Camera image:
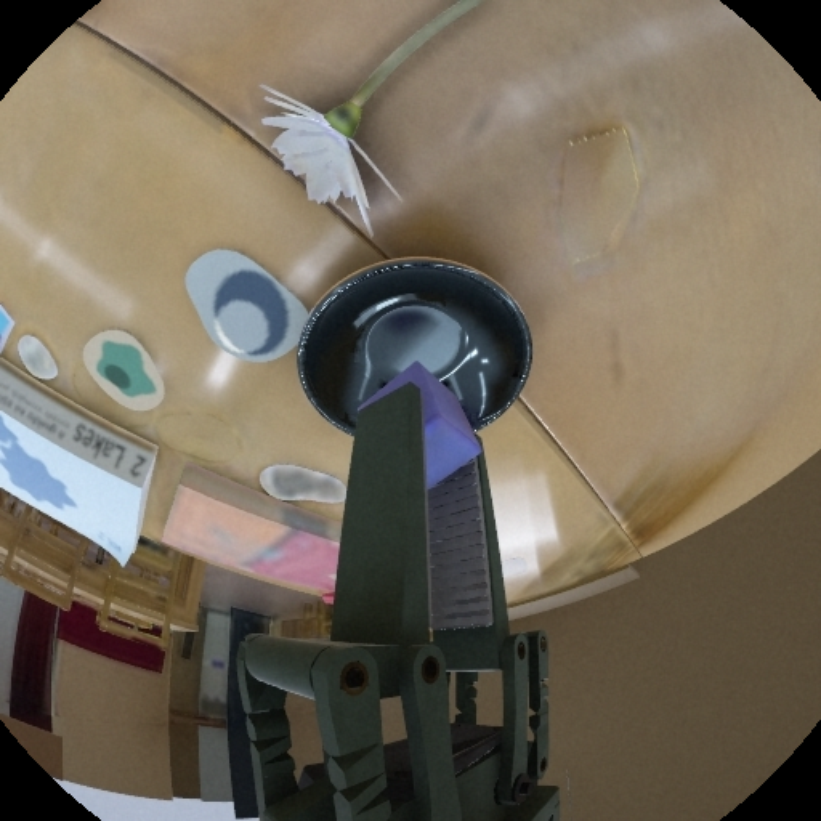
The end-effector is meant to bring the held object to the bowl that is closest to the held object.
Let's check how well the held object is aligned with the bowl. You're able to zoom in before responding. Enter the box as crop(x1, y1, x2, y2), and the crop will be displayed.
crop(180, 140, 660, 620)
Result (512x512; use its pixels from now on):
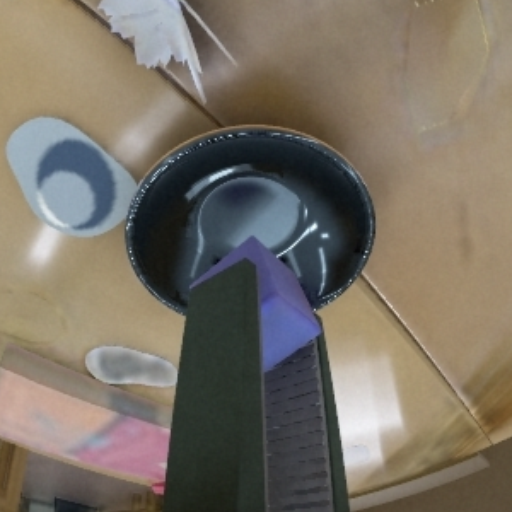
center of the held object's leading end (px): [243, 280]
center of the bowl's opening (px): [252, 251]
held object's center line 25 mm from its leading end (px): [260, 331]
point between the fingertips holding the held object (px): [260, 312]
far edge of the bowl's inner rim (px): [258, 325]
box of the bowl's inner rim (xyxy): [132, 139, 368, 325]
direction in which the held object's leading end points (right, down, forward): [-0.22, -0.67, 0.71]
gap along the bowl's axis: 13.9 mm
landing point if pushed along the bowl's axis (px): [242, 254]

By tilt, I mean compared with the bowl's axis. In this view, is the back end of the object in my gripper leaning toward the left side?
No

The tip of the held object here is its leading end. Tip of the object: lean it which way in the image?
Right

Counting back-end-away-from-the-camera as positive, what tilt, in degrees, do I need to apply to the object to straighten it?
3 degrees

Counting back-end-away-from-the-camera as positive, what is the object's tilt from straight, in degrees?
-3 degrees

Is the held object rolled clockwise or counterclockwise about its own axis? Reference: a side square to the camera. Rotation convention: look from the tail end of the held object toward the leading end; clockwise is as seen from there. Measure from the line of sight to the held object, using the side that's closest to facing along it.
counterclockwise
